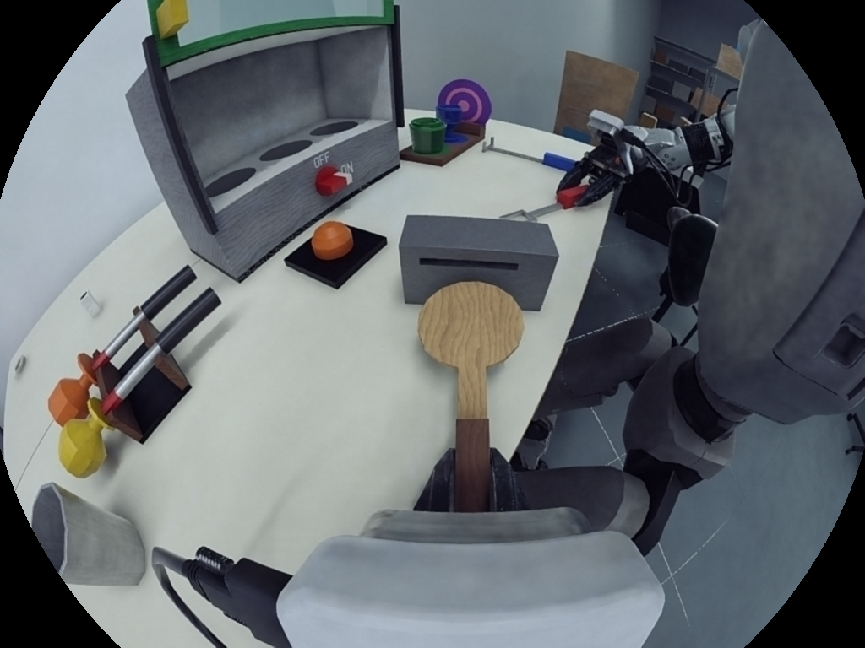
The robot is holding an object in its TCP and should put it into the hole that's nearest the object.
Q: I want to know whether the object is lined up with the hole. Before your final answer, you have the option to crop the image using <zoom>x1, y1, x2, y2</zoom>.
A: <zoom>280, 210, 680, 610</zoom>
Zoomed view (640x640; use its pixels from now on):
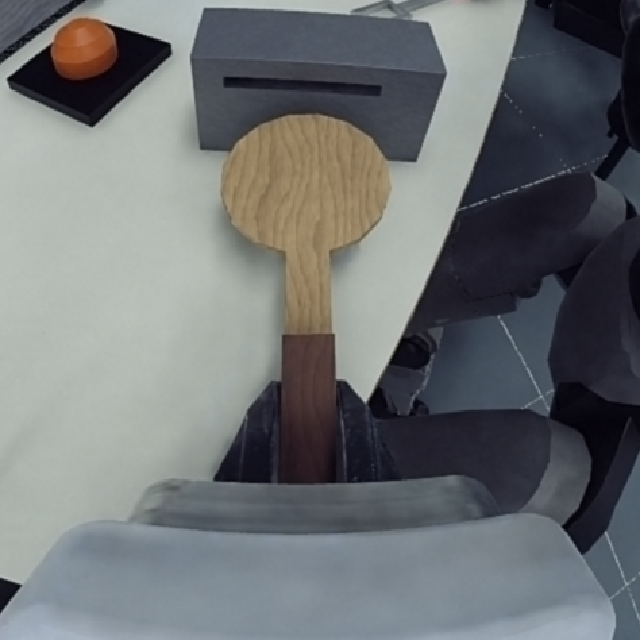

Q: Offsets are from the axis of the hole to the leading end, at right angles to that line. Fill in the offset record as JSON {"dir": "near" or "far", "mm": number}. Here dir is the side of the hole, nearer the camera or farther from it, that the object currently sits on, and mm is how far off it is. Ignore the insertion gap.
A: {"dir": "far", "mm": 11.8}

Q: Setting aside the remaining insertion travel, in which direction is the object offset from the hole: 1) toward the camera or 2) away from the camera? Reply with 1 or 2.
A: 2

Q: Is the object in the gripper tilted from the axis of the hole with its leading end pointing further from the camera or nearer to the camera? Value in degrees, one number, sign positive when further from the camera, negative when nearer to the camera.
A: -4

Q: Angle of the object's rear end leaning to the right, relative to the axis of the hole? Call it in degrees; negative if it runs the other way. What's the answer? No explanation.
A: 2

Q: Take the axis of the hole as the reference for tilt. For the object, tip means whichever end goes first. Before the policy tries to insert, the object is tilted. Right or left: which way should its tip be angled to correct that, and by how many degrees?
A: Right, 2 degrees

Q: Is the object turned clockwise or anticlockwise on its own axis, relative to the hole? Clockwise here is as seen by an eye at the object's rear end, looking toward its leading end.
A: Anticlockwise
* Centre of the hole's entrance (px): (302, 85)
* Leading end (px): (303, 117)
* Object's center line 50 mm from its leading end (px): (306, 213)
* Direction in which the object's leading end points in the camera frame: [0.05, -0.82, 0.58]
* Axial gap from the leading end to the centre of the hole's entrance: 7.8 mm
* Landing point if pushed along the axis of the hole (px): (303, 105)
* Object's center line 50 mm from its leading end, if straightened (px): (303, 208)
